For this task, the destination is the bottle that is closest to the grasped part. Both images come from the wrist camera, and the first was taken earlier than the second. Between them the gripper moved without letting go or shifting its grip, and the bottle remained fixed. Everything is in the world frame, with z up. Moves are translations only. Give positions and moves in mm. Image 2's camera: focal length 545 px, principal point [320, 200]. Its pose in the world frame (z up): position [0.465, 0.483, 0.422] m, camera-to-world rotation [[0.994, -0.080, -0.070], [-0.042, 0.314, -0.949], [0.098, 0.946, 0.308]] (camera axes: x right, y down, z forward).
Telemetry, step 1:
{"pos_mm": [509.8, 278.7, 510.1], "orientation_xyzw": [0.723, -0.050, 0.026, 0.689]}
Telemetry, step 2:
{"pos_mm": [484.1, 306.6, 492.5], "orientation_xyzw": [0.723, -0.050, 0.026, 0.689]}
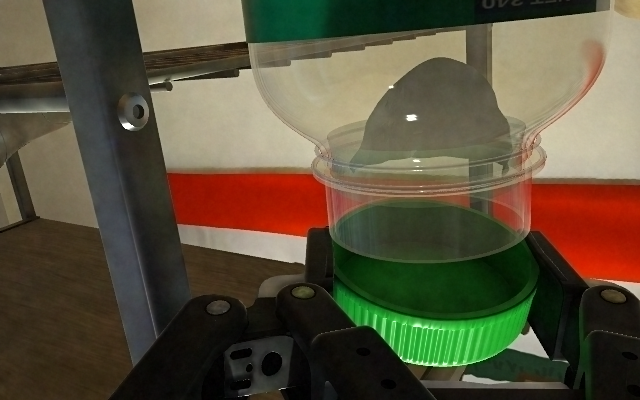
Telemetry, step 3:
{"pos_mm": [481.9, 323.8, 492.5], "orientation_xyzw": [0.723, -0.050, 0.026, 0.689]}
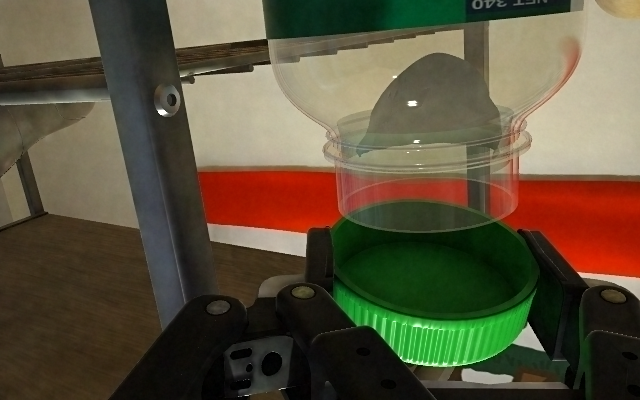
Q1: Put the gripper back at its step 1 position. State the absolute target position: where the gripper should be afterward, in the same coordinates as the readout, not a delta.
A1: [509.8, 278.7, 510.1]
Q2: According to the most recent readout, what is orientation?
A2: [0.723, -0.050, 0.026, 0.689]
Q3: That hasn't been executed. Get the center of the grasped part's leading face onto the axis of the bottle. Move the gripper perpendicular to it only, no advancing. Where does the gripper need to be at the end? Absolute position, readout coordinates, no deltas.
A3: [482.3, 317.1, 492.5]
